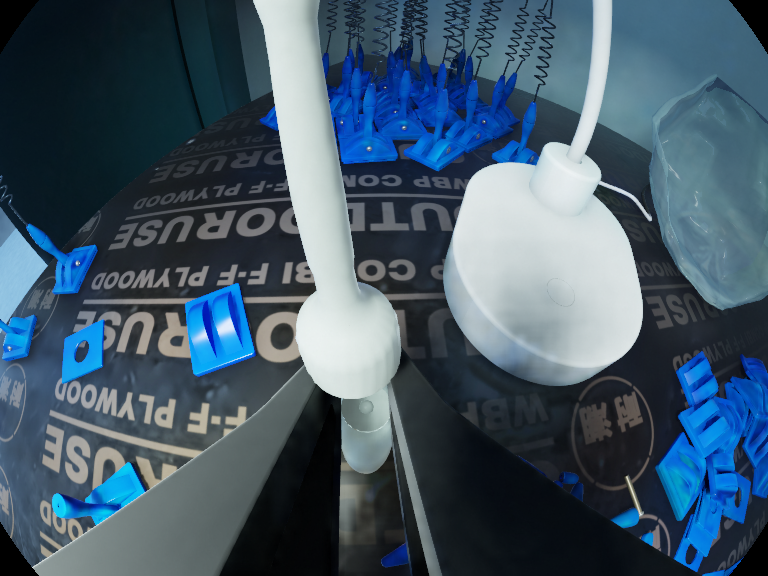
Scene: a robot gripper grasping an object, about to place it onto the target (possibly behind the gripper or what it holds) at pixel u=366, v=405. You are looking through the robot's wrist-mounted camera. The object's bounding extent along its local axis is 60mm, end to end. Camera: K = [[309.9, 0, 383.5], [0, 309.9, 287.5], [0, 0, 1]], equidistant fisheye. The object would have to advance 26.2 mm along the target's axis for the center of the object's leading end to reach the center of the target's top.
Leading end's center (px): (353, 354)
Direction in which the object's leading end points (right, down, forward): [0.02, 0.63, 0.78]
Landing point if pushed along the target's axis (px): (358, 391)
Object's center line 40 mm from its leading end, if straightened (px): (333, 168)
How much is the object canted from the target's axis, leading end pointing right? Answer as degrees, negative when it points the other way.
4
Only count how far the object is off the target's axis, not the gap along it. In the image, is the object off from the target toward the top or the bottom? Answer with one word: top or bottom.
top
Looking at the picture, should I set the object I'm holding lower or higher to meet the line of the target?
lower
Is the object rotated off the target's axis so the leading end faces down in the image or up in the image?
Down
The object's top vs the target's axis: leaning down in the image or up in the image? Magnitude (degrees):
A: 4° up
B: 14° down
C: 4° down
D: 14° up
A
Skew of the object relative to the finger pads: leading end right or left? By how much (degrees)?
0°
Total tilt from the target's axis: 6°
